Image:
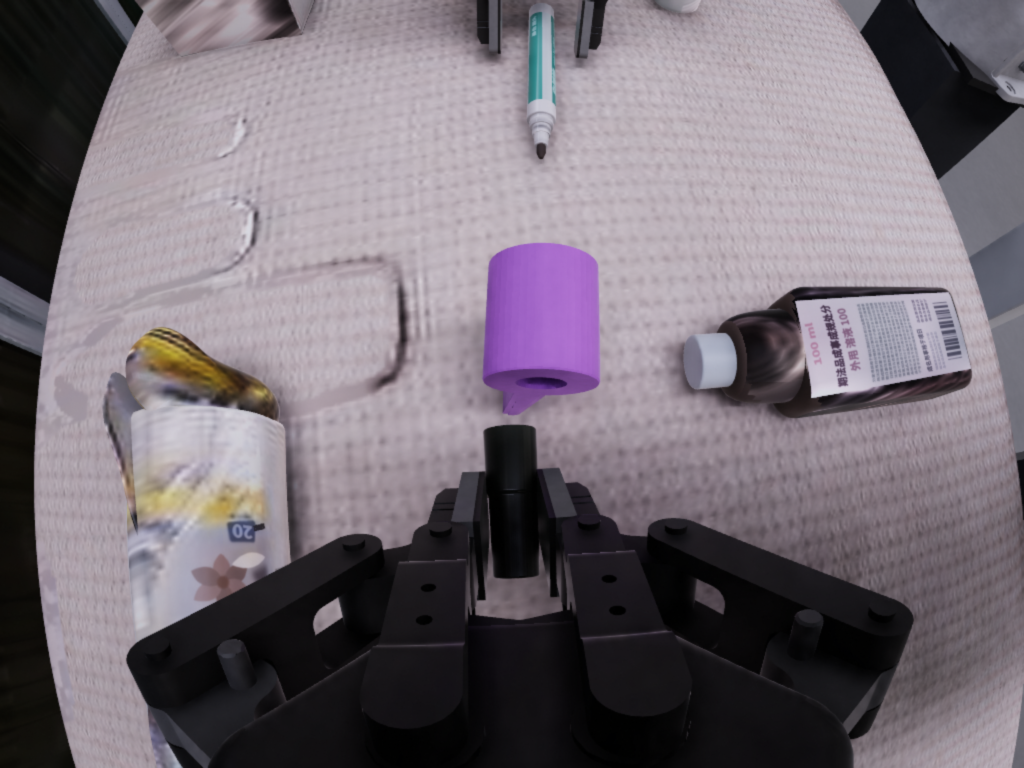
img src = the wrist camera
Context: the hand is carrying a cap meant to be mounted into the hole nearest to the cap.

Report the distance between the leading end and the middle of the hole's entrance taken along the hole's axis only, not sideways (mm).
16.2
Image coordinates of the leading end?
(509, 429)
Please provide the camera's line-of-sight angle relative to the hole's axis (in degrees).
77
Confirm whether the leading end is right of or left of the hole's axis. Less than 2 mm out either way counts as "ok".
Left
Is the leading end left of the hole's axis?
Yes
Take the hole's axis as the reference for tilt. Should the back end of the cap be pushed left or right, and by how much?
Left, 5°
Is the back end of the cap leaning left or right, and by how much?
Right, 5°
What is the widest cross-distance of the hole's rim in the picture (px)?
52
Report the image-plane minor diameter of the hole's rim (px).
12
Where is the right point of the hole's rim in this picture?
(567, 384)
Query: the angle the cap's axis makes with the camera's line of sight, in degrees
79
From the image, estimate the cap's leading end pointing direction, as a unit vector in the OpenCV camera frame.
[-0.05, -0.96, 0.28]
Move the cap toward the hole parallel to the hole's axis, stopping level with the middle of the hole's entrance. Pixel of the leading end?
(511, 377)
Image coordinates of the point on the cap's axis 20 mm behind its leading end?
(512, 496)
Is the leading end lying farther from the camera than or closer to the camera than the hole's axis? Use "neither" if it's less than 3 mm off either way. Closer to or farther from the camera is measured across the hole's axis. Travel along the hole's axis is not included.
Closer
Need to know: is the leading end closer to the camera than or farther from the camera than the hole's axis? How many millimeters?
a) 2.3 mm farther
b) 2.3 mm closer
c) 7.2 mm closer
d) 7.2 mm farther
c
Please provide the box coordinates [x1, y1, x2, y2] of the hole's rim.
[515, 377, 567, 389]
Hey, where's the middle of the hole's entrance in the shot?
(541, 383)
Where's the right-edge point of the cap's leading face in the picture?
(536, 428)
